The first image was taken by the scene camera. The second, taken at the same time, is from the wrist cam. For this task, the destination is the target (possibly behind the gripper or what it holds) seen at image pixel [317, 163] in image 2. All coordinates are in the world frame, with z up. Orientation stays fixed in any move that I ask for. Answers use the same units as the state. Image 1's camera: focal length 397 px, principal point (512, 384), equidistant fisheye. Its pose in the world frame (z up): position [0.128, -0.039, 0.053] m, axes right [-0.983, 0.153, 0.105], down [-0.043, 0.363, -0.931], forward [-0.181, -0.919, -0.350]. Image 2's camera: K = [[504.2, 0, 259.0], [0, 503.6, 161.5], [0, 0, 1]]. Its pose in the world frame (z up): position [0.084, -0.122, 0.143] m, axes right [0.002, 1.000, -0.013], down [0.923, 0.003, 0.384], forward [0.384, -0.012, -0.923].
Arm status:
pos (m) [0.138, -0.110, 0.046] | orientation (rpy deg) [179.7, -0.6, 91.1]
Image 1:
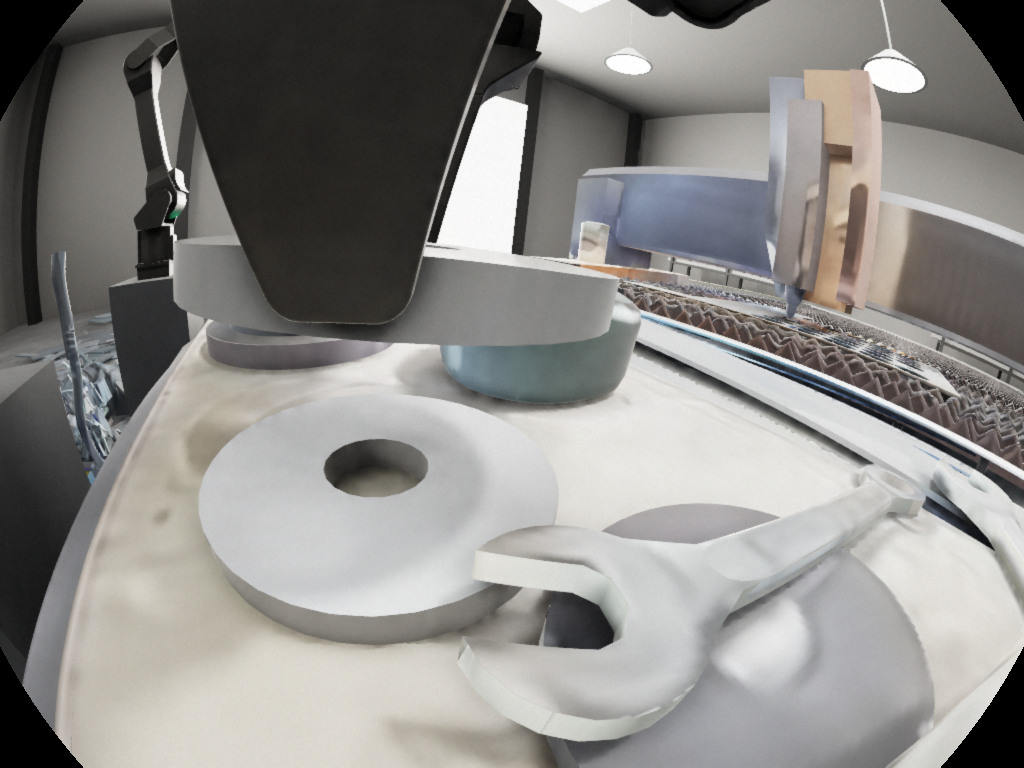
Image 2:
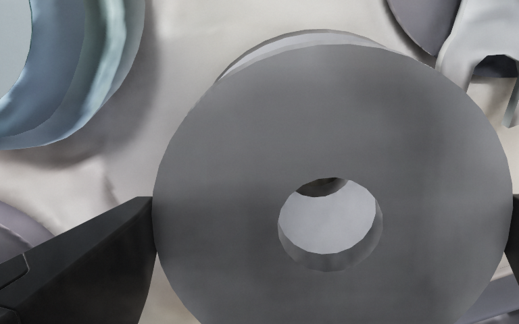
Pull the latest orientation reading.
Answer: [179.7, -0.6, 91.1]
